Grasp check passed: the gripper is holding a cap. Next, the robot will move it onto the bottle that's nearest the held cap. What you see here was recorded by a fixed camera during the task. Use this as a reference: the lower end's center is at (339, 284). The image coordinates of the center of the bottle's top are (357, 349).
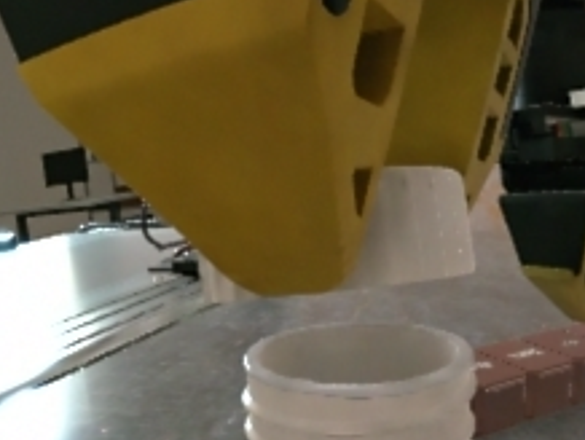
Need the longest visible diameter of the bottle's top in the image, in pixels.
231 px
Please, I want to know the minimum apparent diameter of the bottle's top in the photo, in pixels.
70 px
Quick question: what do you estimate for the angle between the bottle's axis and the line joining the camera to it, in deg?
73 degrees
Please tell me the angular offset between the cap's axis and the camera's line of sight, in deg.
88 degrees
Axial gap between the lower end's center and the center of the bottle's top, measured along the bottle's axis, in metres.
0.0099 m
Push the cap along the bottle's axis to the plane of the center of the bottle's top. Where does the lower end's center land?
(342, 346)
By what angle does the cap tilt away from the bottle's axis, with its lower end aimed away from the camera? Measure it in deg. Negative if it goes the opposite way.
-9
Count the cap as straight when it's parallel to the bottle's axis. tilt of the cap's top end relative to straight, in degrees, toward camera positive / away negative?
-9°
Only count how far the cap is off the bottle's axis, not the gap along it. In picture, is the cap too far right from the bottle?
No
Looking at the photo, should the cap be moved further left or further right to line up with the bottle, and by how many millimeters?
Further right, 2.4 mm
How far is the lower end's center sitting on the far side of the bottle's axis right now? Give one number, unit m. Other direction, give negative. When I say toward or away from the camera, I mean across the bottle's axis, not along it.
0.0017
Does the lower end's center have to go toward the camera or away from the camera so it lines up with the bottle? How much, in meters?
toward, 0.0017 m
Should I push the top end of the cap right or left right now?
Right
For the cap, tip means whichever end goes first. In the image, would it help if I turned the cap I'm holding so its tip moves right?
No
